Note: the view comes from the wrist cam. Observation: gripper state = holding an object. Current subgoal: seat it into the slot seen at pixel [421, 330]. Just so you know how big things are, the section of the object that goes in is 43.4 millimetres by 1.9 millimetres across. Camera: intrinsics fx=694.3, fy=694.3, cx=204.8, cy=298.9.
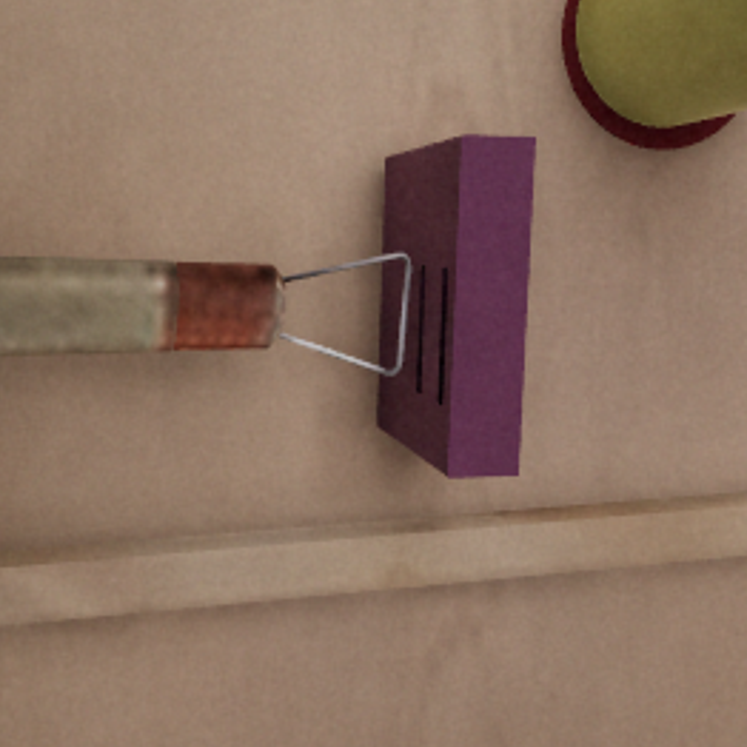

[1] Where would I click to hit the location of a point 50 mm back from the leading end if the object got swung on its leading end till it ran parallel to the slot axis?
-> [267, 315]
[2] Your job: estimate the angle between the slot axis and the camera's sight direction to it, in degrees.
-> 65°
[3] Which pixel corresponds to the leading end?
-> [406, 314]
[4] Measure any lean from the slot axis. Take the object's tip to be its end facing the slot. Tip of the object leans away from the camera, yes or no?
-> Yes
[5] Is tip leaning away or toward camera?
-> away
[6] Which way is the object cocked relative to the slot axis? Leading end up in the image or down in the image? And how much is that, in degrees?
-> 0°
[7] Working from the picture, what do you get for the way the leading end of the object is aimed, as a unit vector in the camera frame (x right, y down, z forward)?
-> [0.94, 0.00, 0.34]
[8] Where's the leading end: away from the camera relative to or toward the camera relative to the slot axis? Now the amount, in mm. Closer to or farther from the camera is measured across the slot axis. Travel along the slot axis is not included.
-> Unclear from this view: somewhere between 4.0 mm toward and 6.0 mm away. A closer look or another angle would help.
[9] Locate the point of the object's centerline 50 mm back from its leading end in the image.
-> [278, 315]
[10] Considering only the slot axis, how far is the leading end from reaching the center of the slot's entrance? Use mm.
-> 3.5 mm
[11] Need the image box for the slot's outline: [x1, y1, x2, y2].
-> [416, 264, 425, 395]
